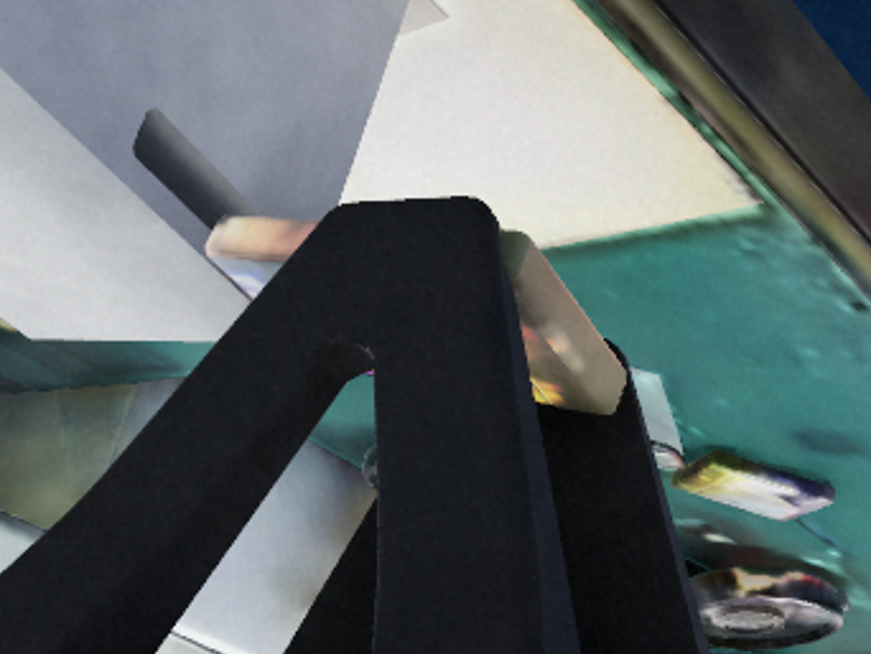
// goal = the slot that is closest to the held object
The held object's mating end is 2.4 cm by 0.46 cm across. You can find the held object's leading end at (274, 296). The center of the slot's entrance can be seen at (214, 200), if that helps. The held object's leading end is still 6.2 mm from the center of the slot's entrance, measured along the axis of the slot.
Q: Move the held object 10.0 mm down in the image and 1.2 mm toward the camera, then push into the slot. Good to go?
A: No. That move goes the wrong way. Tilt the held object's rear end 5 degrees up in the image and 3 degrees away from the camera, pivoting on its leading end. Shift the held object 10.0 mm up in the image and 1.2 mm toward the camera. Then slide it straight in.
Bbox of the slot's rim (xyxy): [129, 101, 288, 289]
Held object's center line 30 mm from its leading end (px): (540, 325)
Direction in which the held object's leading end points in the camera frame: [-0.74, -0.10, 0.67]
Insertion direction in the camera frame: [-0.78, 0.00, 0.63]
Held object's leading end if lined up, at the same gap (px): (262, 197)
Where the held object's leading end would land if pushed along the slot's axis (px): (227, 296)
